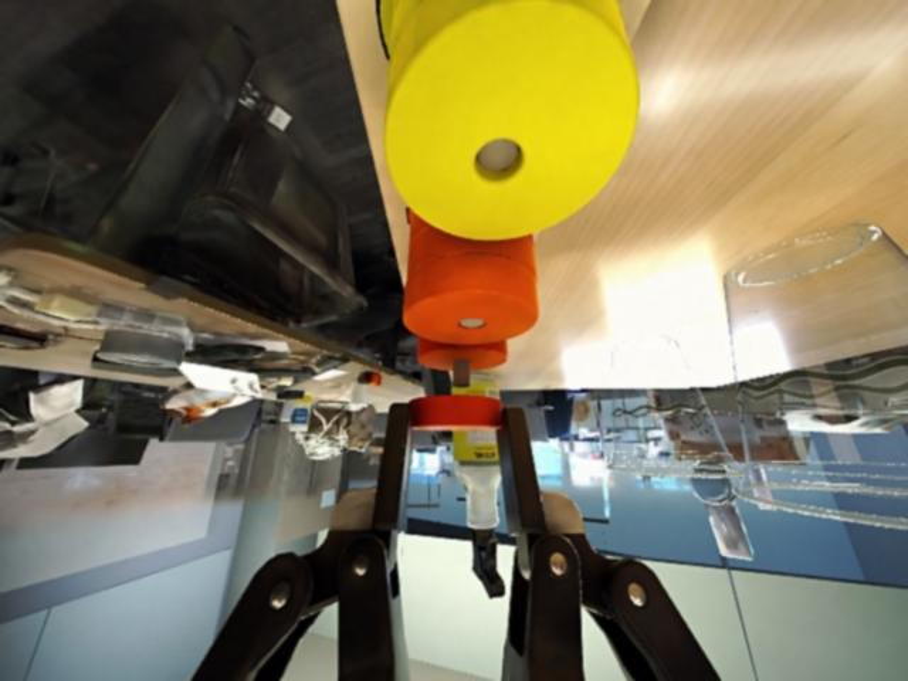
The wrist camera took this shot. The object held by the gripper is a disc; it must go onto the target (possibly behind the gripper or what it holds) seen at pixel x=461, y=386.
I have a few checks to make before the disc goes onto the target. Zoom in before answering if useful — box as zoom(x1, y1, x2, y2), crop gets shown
zoom(360, 340, 510, 490)
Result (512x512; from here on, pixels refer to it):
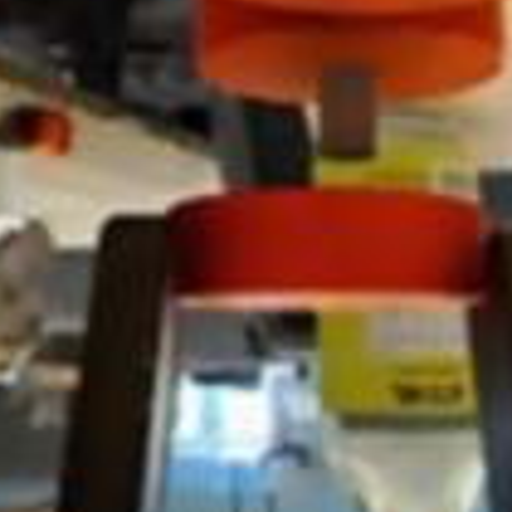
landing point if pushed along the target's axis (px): (325, 162)
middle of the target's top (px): (348, 158)
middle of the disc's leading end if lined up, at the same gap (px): (348, 208)
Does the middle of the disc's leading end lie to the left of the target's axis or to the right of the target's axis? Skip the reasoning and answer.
left
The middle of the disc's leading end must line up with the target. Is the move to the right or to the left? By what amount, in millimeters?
right, 3 mm
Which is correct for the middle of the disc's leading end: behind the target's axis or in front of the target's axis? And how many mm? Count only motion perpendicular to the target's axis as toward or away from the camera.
Unclear from this view: probably between 10 mm in front and 4 mm behind. I'd look again from closer, or from another side.
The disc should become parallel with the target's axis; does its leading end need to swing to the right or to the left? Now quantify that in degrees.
0 degrees
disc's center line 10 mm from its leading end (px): (325, 300)
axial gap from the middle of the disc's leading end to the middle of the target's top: 6 mm
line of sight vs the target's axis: 80 degrees
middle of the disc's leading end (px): (325, 211)
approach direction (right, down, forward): [-0.01, -0.95, 0.32]
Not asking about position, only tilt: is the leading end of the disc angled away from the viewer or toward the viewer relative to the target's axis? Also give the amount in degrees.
away, 1 degree
